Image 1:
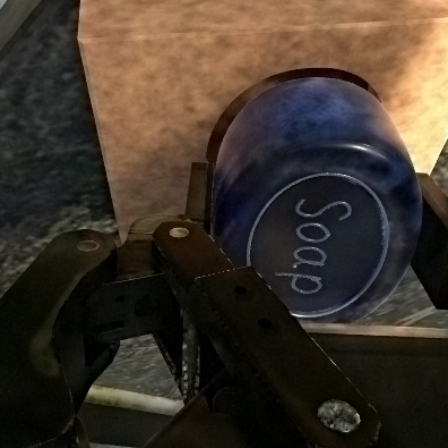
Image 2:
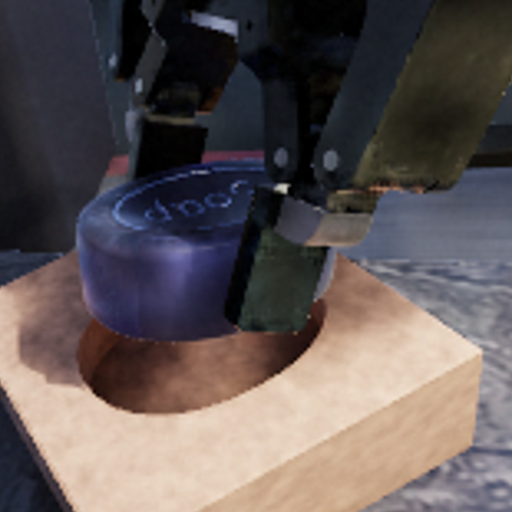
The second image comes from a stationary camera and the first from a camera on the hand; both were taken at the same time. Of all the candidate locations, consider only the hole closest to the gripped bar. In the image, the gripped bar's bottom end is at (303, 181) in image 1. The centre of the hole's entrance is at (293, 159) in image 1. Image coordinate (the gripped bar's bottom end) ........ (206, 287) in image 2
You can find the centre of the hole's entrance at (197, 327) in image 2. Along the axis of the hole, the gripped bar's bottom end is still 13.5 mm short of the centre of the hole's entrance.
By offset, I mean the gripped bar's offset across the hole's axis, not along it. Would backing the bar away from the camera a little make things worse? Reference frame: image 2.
Yes
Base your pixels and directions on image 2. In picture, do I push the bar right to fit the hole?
No
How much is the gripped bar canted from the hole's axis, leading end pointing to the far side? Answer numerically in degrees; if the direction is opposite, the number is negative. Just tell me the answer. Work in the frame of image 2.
-12
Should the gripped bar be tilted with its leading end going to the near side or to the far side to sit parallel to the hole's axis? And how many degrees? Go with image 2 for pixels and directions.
12° to the far side
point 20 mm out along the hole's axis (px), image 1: (306, 209)
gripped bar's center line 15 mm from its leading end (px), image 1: (309, 215)
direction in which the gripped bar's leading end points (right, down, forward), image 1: [0.00, -0.60, 0.80]
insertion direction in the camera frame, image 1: [-0.12, -0.75, 0.65]
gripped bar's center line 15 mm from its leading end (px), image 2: (205, 242)
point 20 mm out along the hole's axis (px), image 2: (187, 279)
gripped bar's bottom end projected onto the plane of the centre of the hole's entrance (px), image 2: (212, 319)
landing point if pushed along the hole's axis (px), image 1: (294, 148)
